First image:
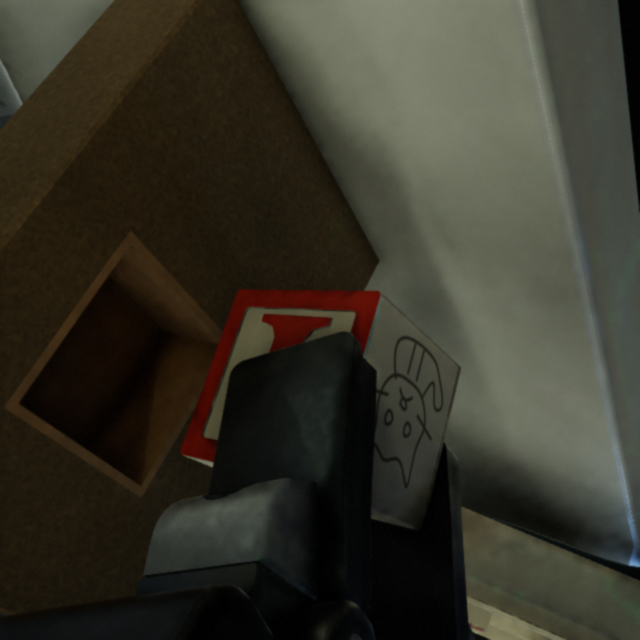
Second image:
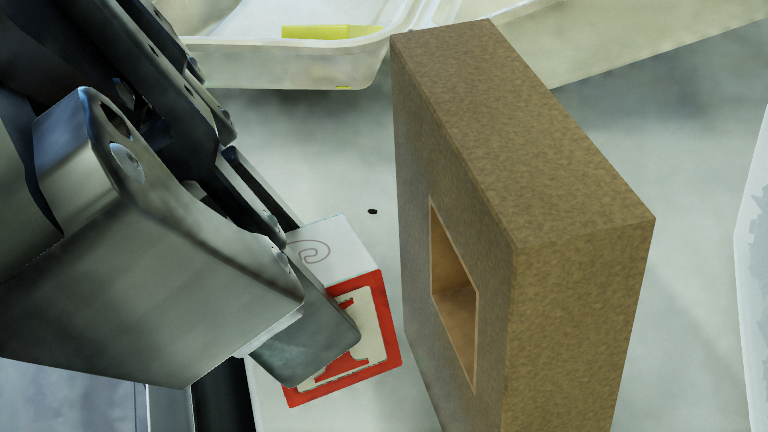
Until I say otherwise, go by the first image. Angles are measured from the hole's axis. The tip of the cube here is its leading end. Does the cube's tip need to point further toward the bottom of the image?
No

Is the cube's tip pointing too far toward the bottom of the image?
Yes

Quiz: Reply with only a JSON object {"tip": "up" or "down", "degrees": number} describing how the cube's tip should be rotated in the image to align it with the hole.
{"tip": "up", "degrees": 6.2}

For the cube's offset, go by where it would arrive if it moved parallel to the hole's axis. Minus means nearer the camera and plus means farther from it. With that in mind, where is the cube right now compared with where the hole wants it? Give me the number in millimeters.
+16.7 mm

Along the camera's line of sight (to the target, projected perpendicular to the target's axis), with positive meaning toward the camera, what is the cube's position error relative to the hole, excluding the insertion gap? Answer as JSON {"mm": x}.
{"mm": -16.7}

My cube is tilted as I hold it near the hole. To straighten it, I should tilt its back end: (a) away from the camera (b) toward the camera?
a

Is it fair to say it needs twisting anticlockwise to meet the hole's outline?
No

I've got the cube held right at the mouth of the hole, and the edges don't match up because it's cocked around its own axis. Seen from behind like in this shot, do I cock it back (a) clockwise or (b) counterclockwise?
a

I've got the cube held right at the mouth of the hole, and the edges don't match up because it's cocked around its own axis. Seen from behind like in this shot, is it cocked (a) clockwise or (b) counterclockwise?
b
